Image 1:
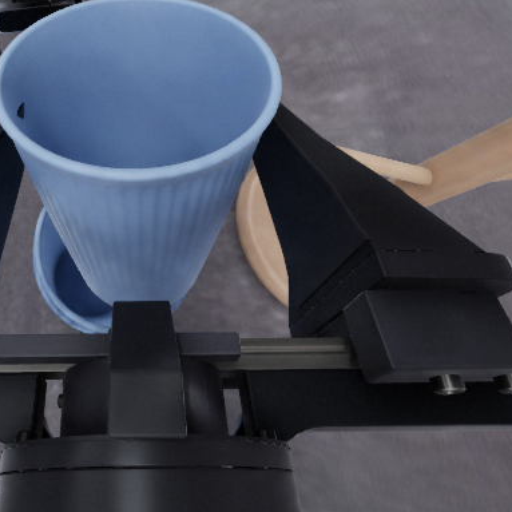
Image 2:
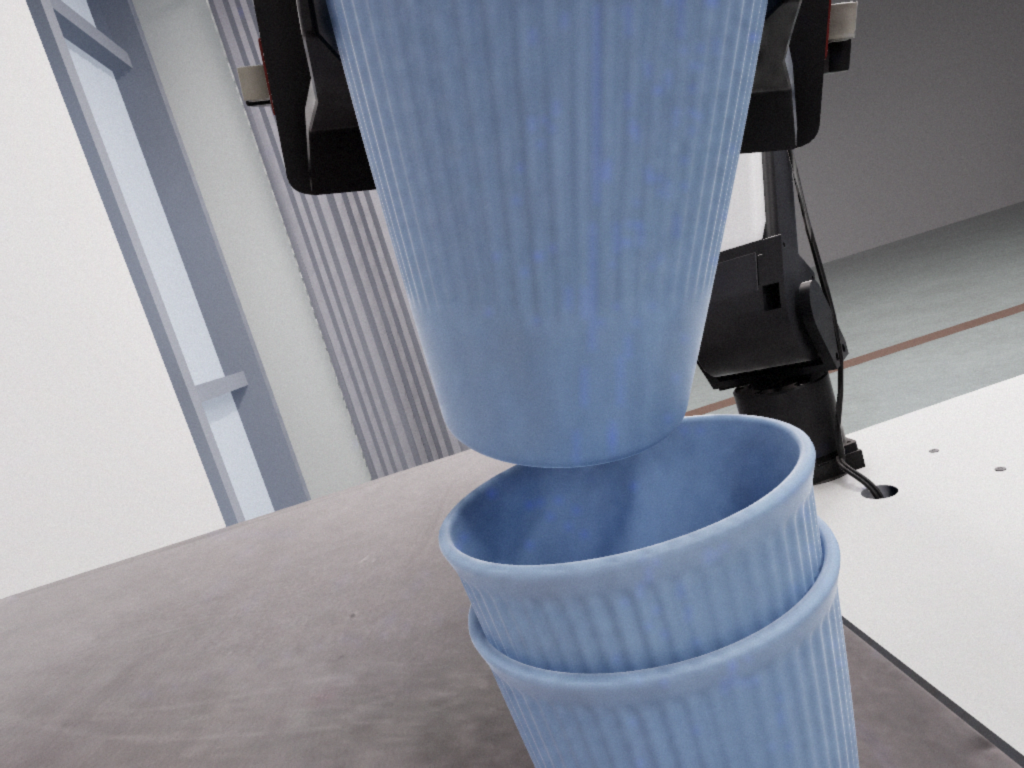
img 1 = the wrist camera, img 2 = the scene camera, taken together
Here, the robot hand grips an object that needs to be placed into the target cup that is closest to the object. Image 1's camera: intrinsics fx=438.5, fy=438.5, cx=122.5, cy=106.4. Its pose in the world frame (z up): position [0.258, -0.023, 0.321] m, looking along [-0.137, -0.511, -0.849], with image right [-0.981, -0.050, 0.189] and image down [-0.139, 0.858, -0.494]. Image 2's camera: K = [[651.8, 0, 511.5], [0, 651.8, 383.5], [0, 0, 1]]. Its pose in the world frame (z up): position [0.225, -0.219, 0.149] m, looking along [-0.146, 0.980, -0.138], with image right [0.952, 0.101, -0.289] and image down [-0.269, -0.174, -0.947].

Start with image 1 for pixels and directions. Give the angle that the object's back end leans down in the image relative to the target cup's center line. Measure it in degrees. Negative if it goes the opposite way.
-17
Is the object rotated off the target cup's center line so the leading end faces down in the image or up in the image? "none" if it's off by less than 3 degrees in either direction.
down
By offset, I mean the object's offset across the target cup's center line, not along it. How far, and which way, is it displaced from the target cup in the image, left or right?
7 mm right
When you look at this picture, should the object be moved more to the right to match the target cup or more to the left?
left
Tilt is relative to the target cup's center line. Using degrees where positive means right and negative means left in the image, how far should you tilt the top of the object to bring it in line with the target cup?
13°
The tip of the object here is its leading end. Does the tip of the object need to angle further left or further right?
Further left
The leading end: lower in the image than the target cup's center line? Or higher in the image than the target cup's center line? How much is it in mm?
lower, 8 mm
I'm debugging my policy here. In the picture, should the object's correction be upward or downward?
Upward
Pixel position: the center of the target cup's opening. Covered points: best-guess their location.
(118, 241)
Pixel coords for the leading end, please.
(139, 251)
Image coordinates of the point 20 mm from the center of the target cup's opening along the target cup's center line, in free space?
(126, 230)
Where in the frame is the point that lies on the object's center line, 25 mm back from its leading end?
(138, 220)
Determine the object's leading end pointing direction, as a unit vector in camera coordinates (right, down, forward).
[0.04, 0.73, 0.68]
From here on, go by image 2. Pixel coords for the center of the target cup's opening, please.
(614, 477)
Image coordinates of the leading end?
(563, 403)
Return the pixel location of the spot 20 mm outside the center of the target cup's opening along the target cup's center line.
(589, 392)
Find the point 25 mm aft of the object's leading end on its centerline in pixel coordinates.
(558, 301)
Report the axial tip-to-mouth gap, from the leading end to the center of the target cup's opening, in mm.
18 mm
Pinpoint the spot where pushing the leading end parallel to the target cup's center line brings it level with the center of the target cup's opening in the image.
(583, 473)
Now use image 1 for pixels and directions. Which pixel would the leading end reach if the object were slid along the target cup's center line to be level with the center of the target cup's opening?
(131, 258)
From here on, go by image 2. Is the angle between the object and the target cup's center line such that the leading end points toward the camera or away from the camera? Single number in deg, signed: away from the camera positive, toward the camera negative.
17
